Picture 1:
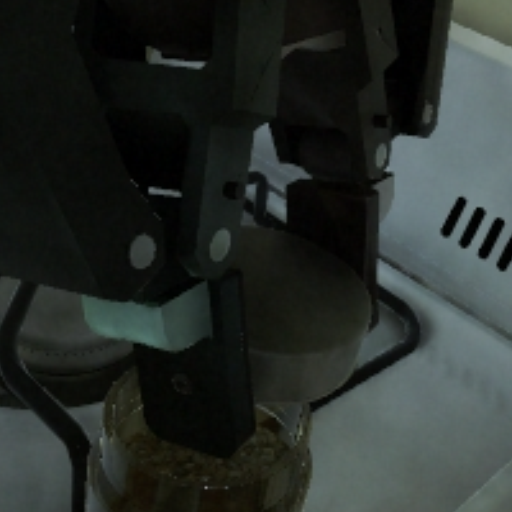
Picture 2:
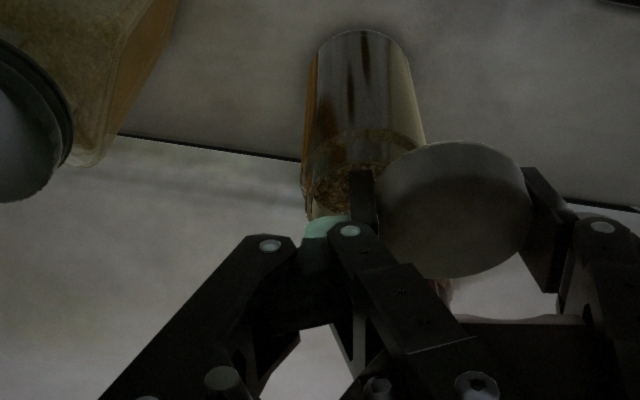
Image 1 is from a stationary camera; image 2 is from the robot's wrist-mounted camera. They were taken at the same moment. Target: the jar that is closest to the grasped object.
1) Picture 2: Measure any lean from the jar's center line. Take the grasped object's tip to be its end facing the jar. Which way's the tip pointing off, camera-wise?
Toward the camera.

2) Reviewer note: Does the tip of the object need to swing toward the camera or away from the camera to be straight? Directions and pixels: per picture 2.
The tip needs to swing 4° away from the camera.

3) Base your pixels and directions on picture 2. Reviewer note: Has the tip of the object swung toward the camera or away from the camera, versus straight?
The tip has swung 4° toward the camera.

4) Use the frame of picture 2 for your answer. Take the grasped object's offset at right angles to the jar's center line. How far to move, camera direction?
2 mm away from the camera.

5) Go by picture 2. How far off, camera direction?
2 mm too close to the camera.

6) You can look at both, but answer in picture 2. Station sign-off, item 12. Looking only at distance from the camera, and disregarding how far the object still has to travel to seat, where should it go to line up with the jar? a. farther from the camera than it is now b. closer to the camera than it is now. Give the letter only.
a

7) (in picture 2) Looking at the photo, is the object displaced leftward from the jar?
No

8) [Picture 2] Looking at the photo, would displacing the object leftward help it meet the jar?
Yes

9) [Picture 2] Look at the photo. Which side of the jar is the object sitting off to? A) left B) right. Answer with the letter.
B
